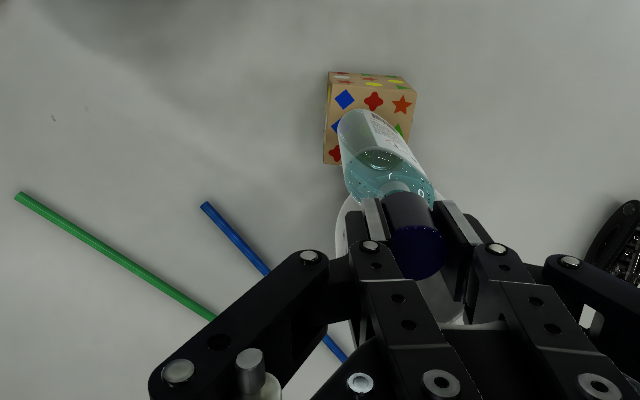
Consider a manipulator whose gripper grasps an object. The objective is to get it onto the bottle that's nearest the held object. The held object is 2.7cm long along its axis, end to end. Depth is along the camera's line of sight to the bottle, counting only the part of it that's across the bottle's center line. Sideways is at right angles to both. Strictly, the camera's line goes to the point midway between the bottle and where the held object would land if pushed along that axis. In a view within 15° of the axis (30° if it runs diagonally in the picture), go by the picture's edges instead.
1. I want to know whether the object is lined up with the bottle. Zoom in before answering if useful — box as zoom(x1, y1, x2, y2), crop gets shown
zoom(360, 130, 510, 280)
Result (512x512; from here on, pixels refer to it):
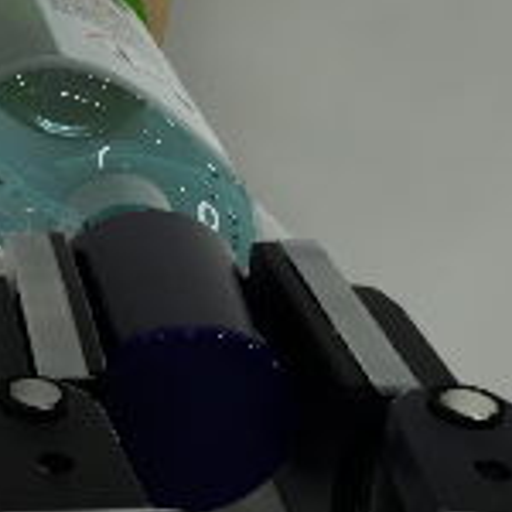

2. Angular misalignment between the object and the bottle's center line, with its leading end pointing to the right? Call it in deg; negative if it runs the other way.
2

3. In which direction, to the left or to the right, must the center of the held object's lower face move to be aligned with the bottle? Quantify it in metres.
Right, 0.0003 m

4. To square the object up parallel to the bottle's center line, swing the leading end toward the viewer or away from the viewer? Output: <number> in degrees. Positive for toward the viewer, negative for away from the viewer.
-4

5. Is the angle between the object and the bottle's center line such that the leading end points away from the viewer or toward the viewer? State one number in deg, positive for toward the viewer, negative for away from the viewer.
4
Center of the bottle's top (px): (115, 227)
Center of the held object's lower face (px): (141, 295)
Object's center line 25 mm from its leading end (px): (181, 420)
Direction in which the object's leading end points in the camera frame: [0.00, -0.49, 0.87]
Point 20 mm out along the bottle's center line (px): (143, 295)
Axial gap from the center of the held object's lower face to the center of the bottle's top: 0.0215 m
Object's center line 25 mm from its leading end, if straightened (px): (185, 405)
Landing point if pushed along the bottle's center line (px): (111, 222)
